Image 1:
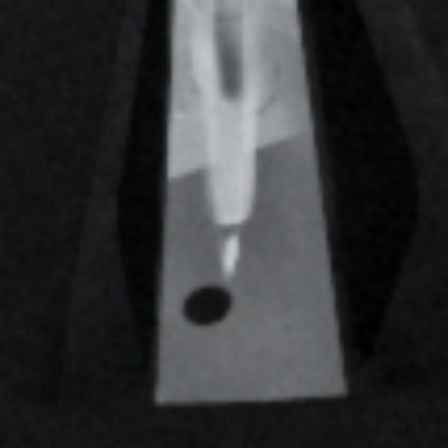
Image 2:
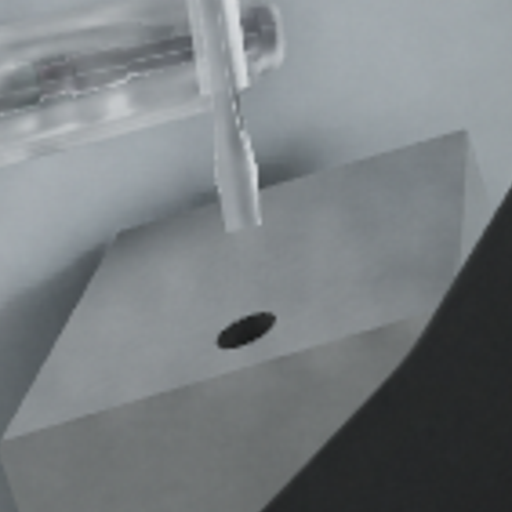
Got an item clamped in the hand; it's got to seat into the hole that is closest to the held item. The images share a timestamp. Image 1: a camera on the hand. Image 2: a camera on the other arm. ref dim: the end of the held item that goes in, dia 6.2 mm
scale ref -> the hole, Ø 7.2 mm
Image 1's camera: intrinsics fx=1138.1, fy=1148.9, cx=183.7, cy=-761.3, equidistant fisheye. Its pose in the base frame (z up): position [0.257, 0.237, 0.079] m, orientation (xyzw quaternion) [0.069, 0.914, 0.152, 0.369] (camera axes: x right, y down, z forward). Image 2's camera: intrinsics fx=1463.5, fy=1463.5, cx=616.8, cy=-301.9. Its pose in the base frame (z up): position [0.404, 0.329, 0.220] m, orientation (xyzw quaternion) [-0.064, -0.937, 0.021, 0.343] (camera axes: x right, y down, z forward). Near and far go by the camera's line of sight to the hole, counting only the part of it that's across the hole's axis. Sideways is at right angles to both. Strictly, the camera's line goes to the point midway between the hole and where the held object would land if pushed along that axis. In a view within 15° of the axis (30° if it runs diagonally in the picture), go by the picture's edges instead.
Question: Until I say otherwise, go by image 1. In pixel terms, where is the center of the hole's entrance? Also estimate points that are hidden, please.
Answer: (207, 305)
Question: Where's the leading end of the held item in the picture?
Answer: (227, 269)
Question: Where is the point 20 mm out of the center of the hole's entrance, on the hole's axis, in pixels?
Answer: (152, 239)
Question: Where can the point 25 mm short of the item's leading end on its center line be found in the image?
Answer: (228, 171)
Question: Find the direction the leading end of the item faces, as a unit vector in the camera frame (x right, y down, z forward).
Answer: [0.02, 0.99, 0.14]
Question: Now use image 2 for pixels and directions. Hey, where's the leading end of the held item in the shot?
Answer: (243, 228)
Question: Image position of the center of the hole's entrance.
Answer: (246, 330)
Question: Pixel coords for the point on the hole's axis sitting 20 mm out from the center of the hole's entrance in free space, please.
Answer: (196, 177)
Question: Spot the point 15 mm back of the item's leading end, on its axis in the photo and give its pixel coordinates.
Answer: (226, 105)
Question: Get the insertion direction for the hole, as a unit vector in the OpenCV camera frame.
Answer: [0.27, 0.96, 0.12]
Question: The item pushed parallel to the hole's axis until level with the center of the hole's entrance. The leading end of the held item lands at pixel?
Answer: (266, 300)
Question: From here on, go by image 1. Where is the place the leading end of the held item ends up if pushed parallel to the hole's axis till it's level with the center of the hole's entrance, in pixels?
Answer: (252, 300)
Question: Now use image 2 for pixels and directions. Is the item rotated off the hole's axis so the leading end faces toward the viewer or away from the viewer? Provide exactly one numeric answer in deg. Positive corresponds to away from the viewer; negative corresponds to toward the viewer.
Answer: -17
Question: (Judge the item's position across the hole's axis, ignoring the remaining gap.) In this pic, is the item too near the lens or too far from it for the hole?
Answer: Too far
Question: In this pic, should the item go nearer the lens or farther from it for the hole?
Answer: Nearer
